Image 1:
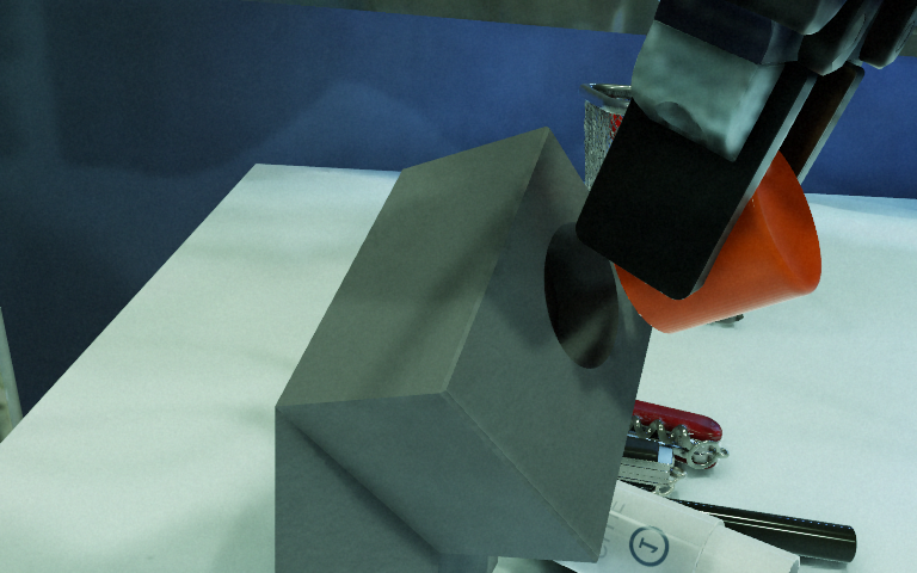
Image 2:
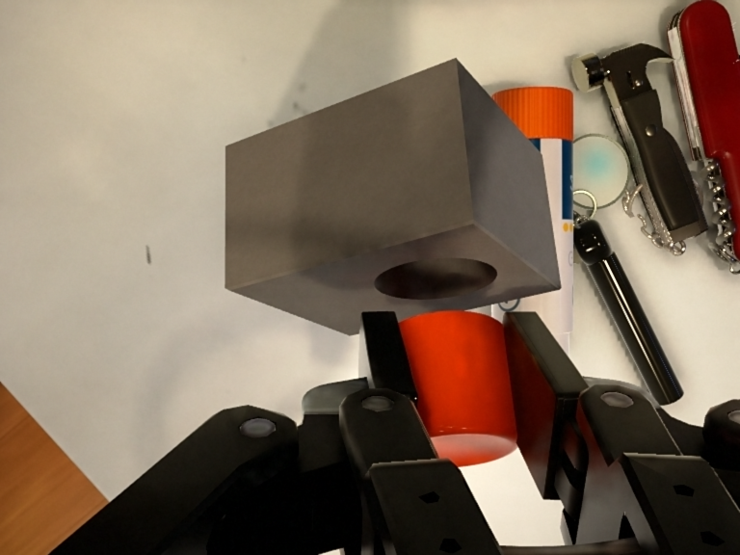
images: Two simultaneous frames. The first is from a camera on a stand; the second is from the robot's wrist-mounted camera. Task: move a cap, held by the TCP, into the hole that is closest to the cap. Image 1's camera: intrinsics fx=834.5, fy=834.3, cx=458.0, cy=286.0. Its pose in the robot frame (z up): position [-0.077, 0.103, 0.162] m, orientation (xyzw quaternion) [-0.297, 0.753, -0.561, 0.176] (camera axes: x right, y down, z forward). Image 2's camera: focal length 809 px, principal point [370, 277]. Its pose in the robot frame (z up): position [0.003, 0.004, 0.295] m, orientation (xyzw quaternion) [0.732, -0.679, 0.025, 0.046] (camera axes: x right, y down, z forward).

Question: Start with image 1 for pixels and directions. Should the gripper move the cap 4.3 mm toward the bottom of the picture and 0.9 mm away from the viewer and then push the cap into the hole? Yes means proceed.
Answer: No. Swing the cap's rear end 8° toward the bottom of the picture and 2° away from the viewer, pivoting on its leading end. Then make that move, and guide it straight in.
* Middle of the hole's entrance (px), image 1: [583, 294]
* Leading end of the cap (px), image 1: [650, 260]
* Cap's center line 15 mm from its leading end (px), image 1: [728, 233]
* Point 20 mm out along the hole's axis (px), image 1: [683, 279]
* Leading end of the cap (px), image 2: [443, 337]
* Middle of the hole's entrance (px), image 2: [435, 280]
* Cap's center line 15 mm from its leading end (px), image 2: [449, 403]
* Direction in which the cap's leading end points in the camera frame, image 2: [-0.05, -0.88, 0.48]
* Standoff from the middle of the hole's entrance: 14.8 mm
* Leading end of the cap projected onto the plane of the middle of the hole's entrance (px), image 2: [437, 273]
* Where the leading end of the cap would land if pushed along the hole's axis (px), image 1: [577, 272]
